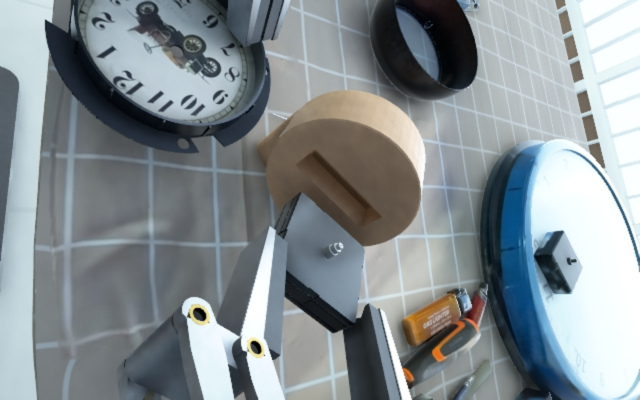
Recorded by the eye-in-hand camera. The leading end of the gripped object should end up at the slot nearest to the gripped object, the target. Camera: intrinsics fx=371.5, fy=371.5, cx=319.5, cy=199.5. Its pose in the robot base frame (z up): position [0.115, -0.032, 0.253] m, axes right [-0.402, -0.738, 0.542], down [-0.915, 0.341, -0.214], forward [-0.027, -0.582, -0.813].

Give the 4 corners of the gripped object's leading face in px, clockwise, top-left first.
(284, 202), (301, 189), (365, 247), (347, 257)
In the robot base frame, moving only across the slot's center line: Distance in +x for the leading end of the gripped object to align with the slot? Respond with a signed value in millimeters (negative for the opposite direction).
9.5
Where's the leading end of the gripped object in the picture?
(326, 225)
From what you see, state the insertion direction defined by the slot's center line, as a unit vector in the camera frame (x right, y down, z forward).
[0.27, -0.62, 0.74]
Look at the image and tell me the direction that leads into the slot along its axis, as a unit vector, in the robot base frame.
[0.44, -0.84, -0.32]
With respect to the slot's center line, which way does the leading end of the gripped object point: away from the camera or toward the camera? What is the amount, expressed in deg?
3.8 degrees away
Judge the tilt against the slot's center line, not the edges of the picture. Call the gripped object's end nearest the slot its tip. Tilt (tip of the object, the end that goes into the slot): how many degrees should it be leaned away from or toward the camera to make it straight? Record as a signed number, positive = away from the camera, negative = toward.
-3.8°
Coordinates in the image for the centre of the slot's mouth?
(339, 191)
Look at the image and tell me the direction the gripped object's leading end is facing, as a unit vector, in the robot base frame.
[0.45, -0.79, -0.41]
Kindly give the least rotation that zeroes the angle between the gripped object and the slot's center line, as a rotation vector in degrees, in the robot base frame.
[-5, -2, -2]
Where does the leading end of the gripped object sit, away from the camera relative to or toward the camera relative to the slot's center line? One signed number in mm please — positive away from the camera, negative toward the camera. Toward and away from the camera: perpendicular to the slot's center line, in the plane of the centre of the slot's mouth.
17.0
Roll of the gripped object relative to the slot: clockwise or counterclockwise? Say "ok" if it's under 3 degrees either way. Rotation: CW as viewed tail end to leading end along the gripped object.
ok
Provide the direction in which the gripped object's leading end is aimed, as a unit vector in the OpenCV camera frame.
[0.19, -0.60, 0.78]
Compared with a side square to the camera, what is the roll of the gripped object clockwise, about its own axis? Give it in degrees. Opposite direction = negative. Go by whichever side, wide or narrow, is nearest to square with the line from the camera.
34.0
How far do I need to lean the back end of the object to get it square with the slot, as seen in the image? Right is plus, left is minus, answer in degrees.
-4.2°
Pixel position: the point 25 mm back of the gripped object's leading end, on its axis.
(318, 255)
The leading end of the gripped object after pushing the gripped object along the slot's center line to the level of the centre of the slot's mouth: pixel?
(332, 210)
